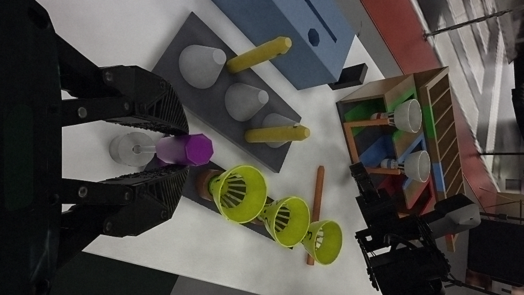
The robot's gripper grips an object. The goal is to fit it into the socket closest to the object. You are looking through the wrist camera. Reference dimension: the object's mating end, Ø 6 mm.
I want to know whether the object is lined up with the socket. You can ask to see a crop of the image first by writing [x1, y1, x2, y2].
[80, 90, 180, 190]
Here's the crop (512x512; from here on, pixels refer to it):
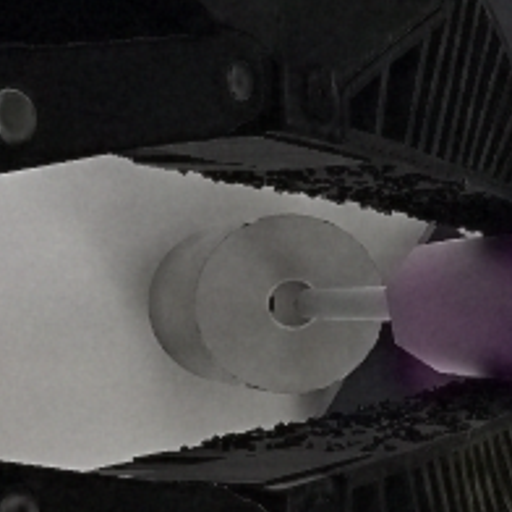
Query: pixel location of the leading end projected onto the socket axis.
(299,303)
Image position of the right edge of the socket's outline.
(318,303)
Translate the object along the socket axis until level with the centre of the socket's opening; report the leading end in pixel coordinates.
(301,303)
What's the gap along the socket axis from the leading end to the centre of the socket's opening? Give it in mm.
Hard to tell when looking along the axis: roughly 0 to 15 mm. A look from the side would help.
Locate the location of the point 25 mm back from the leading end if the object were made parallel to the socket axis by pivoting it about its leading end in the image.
(344,303)
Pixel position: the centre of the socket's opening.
(293,303)
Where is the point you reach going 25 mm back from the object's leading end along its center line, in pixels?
(343,303)
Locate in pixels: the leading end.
(307,303)
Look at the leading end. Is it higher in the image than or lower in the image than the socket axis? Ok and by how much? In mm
0 mm
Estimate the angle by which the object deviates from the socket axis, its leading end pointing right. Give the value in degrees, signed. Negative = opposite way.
1
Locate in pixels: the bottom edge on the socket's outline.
(293,327)
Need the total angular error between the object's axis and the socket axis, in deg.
1
